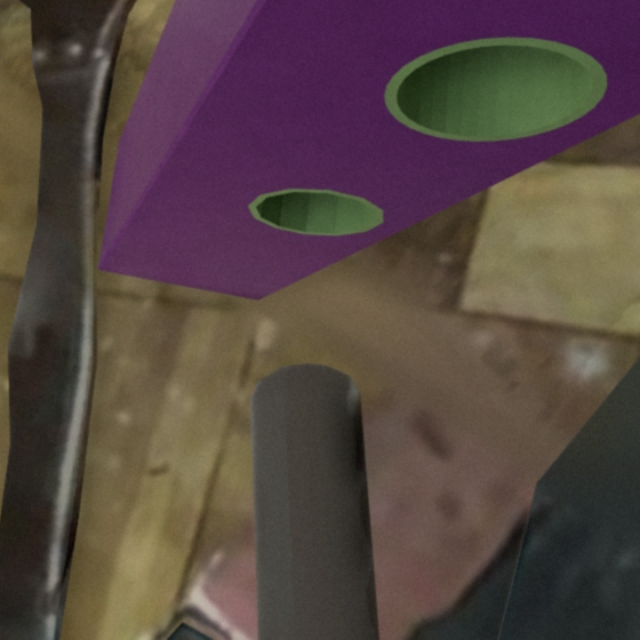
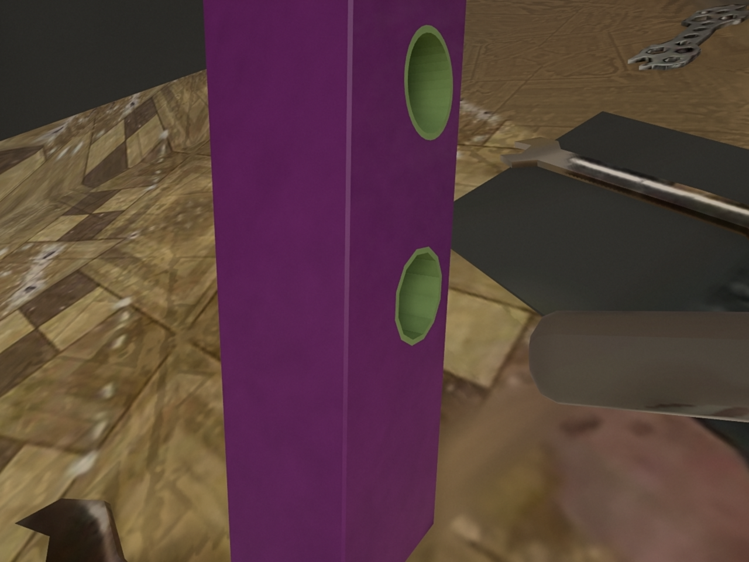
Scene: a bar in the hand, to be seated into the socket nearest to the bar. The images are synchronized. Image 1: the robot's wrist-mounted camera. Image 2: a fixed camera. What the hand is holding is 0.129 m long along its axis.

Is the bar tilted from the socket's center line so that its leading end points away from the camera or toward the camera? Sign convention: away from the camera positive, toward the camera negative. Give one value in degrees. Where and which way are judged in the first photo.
5
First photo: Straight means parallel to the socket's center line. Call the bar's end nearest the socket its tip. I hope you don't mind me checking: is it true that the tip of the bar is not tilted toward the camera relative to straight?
Yes
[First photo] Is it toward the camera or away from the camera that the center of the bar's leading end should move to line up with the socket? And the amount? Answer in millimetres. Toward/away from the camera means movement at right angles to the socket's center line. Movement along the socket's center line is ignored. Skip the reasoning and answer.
Toward, 11 mm
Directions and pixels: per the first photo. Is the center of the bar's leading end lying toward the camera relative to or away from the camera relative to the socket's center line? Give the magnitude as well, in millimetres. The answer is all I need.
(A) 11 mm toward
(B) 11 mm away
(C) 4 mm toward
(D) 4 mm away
B
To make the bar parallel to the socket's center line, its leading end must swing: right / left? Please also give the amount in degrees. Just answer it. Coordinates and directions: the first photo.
Right, 8°
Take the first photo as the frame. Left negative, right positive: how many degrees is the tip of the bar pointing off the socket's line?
-8°
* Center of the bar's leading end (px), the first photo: [304, 365]
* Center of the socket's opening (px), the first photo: [315, 214]
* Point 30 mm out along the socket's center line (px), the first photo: [297, 386]
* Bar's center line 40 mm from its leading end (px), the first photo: [315, 601]
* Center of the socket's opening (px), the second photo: [420, 296]
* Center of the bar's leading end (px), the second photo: [528, 354]
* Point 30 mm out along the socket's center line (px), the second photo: [552, 319]
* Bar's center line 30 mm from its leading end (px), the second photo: [692, 364]
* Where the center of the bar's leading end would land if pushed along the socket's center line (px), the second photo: [428, 332]
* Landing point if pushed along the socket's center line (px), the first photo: [317, 235]
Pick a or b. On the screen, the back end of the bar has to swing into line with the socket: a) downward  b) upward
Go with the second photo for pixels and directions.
a
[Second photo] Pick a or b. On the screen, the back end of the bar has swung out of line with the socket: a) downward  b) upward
b
